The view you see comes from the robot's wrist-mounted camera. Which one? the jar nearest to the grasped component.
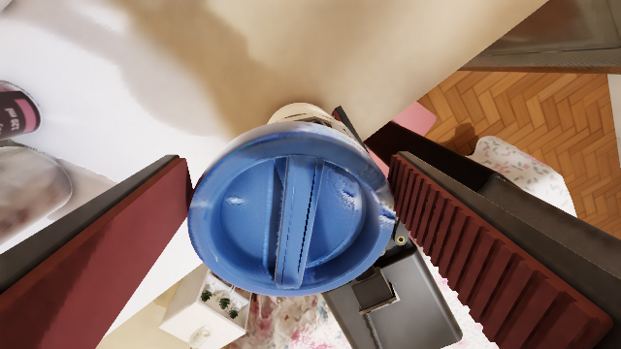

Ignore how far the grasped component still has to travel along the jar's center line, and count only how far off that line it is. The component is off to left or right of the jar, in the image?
Left
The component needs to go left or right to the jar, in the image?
Right
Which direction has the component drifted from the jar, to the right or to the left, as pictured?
It has drifted to the left.
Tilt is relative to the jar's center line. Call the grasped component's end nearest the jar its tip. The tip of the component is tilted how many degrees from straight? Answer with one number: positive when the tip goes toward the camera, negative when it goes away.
+3°
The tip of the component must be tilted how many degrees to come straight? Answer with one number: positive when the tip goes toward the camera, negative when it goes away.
-3°
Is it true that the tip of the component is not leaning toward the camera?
No
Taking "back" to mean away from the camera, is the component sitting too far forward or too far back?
too far forward
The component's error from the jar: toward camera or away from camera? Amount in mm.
Toward camera, 1.8 mm.
